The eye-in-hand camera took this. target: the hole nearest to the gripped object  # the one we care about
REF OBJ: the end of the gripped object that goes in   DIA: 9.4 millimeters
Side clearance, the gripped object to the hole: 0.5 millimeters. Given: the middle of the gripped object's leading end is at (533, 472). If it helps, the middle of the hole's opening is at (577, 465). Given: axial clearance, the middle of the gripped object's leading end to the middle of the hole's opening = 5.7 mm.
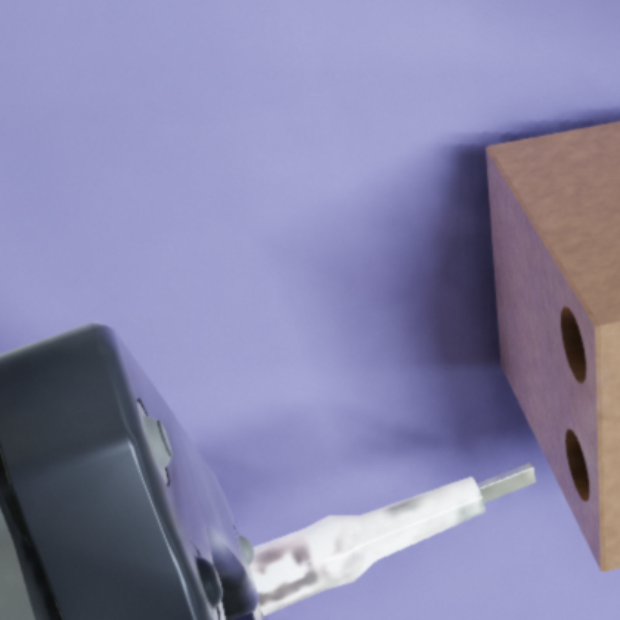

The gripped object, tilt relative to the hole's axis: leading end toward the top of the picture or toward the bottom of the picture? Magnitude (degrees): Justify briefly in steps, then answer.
Leading end at (533, 472)
30 mm back along its center line: (331, 552)
If it were straight, that would be at (322, 521)
The difference has a component of 32.3 px toward the bottom of the picture
At about 7.48 px/mm, that's 32.3 / 7.48 = 4.3 mm
Its tail end leans asin(4.3 / 30) = 8° that way, so its leading end points toward the top of the picture
Answer: up, 8°
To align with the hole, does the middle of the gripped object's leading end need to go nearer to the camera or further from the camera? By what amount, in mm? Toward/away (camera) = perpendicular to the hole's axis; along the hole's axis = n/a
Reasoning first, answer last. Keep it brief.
Leading end at (533, 472), hole at (577, 465)
Gap along the axis ≈ 5.7 mm
Pushed straight in, it lands at (572, 463)
Its miss has a component of 4.5 px further from the camera
Scale that way ≈ 1.61 px/mm
Offset = 4.5 / 1.61 = 2.8 mm
Answer: nearer, 2.8 mm
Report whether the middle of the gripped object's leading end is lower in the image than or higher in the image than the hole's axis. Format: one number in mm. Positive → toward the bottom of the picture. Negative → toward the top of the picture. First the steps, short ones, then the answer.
Leading end at (533, 472), hole at (577, 465)
Gap along the axis ≈ 5.7 mm
Pushed straight in, it lands at (572, 463)
Its miss has a component of 2.9 px toward the top of the picture
Scale that way ≈ 7.27 px/mm
Offset = 2.9 / 7.27 = 0.4 mm
Answer: -0.4
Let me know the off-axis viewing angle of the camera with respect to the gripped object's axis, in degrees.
79°
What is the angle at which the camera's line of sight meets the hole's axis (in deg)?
77°
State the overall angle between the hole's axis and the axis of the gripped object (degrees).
8°
